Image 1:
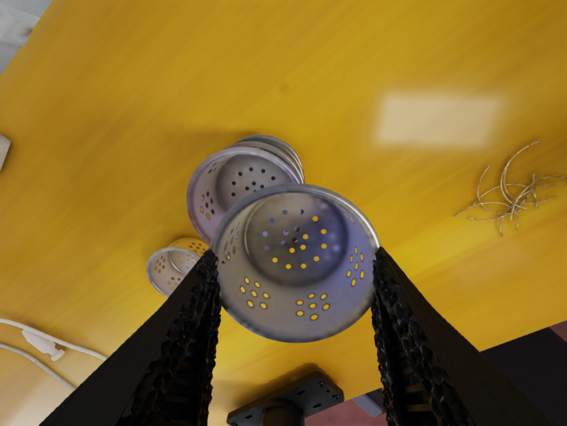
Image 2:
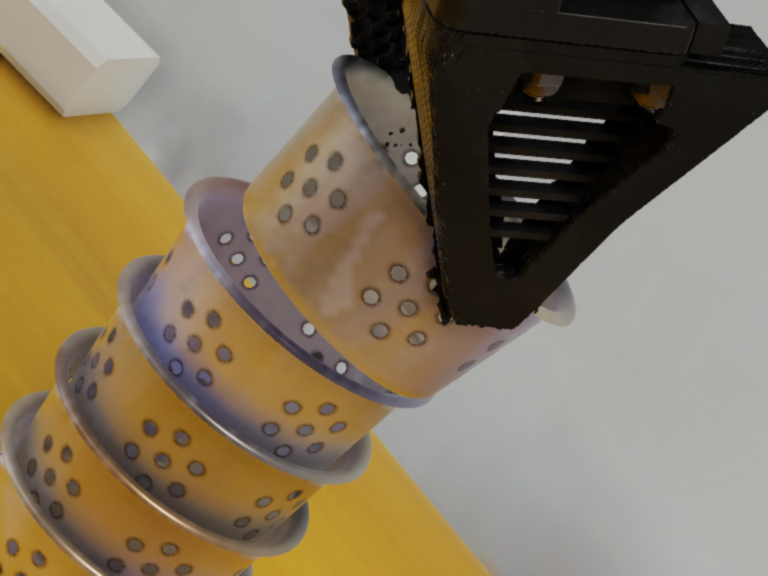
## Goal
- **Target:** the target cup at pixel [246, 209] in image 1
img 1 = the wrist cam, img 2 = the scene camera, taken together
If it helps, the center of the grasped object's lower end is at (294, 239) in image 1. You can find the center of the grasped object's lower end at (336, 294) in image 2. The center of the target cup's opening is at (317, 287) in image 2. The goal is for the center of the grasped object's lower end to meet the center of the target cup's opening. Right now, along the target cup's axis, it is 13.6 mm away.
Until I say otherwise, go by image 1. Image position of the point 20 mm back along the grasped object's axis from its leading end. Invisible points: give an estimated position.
(294, 255)
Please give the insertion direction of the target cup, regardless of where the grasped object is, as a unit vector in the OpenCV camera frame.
[0.05, -0.40, 0.92]
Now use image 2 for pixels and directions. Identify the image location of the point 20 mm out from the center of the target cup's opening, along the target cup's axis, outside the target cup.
(371, 225)
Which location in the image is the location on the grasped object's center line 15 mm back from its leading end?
(386, 250)
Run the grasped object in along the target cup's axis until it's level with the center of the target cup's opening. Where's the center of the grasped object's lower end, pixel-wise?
(297, 339)
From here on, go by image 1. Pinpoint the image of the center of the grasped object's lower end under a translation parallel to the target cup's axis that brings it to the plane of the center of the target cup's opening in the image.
(294, 228)
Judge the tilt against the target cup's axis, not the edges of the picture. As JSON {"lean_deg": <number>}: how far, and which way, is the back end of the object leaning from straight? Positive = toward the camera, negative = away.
{"lean_deg": 8}
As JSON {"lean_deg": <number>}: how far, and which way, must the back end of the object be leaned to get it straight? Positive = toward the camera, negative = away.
{"lean_deg": -8}
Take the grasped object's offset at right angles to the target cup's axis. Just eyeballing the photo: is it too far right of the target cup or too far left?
It's too far right.
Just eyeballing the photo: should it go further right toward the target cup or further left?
It should go further left.
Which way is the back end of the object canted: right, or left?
It's canted left.
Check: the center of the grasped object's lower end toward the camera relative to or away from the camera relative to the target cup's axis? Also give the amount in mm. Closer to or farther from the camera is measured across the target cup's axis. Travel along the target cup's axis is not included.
away, 4.7 mm
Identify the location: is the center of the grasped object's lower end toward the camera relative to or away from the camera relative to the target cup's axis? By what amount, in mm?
away, 4.7 mm
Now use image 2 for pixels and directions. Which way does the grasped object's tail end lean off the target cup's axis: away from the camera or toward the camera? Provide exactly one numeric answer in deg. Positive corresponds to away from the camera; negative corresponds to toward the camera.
4
